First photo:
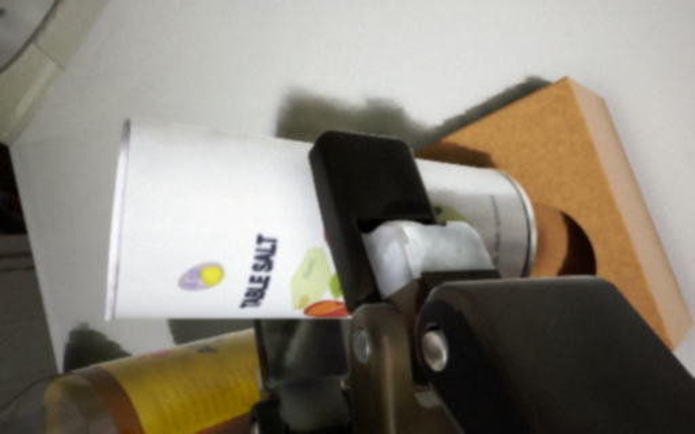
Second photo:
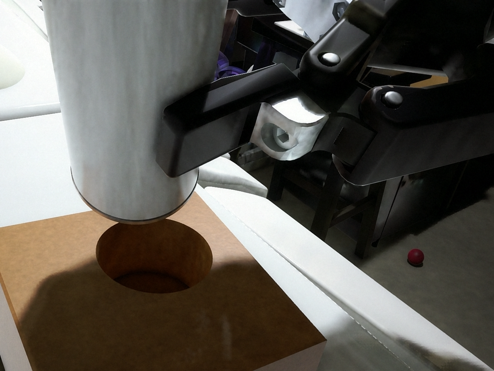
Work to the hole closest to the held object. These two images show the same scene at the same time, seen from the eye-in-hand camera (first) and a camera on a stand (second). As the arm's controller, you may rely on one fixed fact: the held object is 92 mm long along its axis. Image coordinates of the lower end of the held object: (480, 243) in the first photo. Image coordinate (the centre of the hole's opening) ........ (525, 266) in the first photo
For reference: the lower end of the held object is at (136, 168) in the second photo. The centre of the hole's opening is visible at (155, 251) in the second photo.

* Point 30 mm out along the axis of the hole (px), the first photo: (486, 275)

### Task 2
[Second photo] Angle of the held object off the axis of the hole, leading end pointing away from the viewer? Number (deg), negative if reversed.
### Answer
27
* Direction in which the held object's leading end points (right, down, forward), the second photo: [-0.16, 0.51, 0.85]

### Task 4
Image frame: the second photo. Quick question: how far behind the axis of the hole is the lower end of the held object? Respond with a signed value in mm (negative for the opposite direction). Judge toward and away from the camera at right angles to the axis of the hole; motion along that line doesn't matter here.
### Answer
-0.6
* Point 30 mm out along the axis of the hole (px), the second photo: (163, 182)

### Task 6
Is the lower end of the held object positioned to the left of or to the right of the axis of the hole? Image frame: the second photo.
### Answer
Left
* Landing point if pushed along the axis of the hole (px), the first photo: (527, 237)
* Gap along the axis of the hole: 34.7 mm
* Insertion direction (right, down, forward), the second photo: [-0.18, 0.84, 0.52]
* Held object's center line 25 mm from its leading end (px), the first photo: (401, 236)

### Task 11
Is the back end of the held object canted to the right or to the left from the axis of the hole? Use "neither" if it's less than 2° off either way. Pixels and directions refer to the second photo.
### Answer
Left

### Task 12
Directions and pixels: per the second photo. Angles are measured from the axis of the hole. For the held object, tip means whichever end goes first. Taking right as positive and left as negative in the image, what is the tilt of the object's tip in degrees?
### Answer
2°
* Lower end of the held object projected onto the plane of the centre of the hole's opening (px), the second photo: (129, 251)
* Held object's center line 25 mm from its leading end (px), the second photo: (135, 121)
